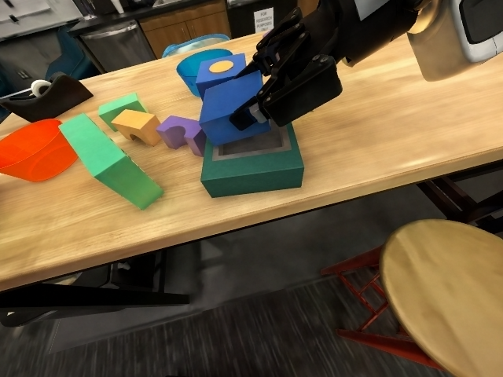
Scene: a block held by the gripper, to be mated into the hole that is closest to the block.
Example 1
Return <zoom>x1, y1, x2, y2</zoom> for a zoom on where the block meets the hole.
<zoom>160, 30, 300, 170</zoom>
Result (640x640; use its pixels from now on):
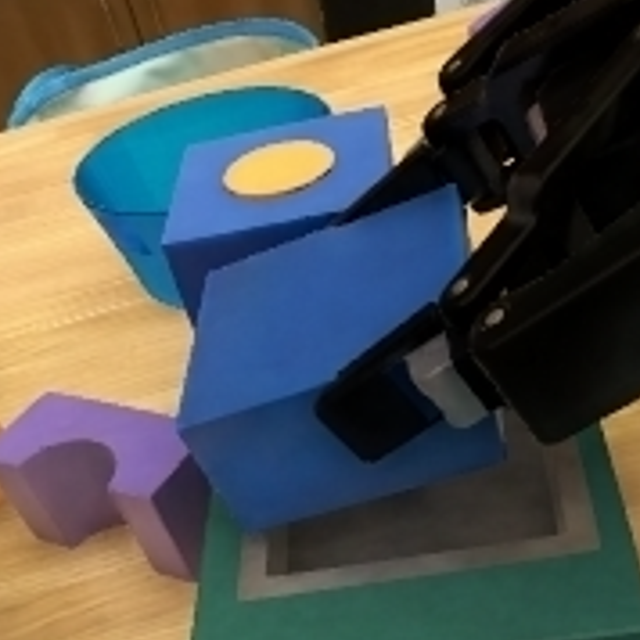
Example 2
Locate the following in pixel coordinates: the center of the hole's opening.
(407, 458)
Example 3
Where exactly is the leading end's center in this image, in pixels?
(371, 416)
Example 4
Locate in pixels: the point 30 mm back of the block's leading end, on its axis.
(331, 323)
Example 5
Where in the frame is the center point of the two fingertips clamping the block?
(320, 357)
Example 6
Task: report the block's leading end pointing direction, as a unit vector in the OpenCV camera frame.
[0.31, 0.51, 0.80]
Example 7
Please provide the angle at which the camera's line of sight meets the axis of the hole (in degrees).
52 degrees
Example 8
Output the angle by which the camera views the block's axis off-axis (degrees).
57 degrees
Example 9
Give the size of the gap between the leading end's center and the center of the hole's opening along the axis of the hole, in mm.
6.6 mm
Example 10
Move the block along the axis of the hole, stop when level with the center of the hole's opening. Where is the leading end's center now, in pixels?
(375, 435)
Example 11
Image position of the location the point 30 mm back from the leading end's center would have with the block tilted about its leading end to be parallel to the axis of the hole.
(349, 318)
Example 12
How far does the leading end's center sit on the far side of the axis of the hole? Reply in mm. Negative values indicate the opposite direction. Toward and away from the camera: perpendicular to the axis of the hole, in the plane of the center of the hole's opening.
14.1
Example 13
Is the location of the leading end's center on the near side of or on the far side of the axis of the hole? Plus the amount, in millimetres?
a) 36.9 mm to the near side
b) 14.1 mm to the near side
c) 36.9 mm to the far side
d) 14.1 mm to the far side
d
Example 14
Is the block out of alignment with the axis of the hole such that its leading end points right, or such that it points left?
Right
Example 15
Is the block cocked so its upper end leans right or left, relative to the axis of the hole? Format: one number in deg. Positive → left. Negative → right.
10
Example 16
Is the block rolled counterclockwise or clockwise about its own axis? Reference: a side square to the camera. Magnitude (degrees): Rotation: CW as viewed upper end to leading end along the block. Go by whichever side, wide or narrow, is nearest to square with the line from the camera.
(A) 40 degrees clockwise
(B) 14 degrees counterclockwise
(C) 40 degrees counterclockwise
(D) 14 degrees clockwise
D
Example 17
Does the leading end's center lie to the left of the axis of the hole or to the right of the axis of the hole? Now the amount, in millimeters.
Left, 7.9 mm
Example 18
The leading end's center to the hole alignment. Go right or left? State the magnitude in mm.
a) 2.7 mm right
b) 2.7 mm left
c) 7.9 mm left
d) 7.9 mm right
d
